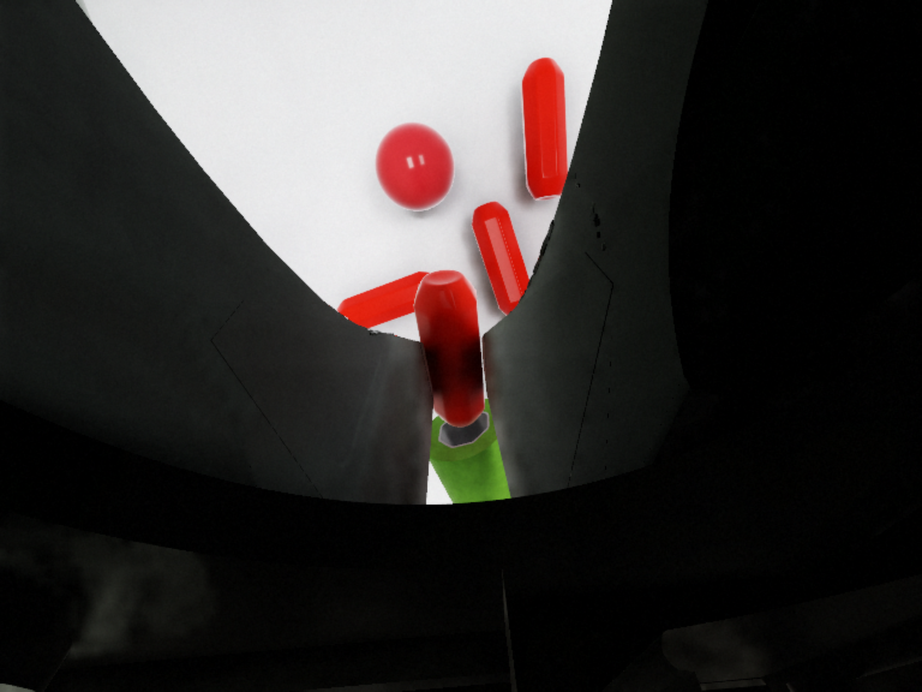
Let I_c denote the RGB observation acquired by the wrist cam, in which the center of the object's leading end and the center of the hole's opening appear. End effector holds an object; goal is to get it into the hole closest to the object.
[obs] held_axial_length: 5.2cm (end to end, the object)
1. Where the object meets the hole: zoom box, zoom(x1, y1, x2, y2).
zoom(310, 280, 620, 590)
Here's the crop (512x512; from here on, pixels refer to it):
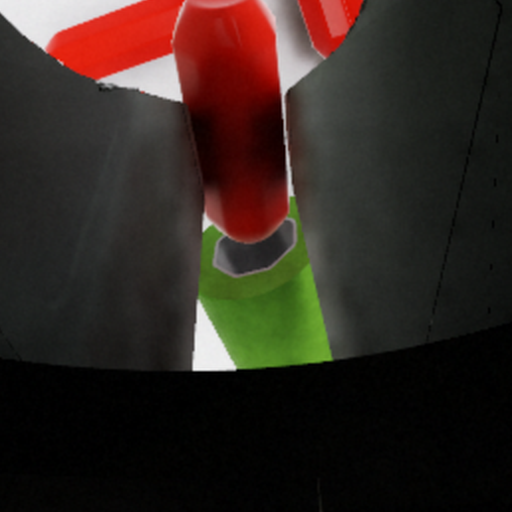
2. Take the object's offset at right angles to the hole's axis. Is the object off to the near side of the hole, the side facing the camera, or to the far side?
near
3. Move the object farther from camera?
Yes
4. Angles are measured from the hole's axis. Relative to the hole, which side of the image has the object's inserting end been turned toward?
Left
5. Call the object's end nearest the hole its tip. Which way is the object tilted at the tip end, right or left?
Left
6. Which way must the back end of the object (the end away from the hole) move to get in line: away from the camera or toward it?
Away from the camera
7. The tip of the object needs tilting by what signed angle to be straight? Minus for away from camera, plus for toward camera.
+13°
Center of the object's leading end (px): (250, 224)
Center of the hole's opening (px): (254, 242)
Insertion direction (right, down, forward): [0.35, 0.84, 0.41]
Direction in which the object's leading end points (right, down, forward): [0.10, 0.82, 0.57]
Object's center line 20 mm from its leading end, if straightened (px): (214, 146)
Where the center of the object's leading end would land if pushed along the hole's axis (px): (262, 250)
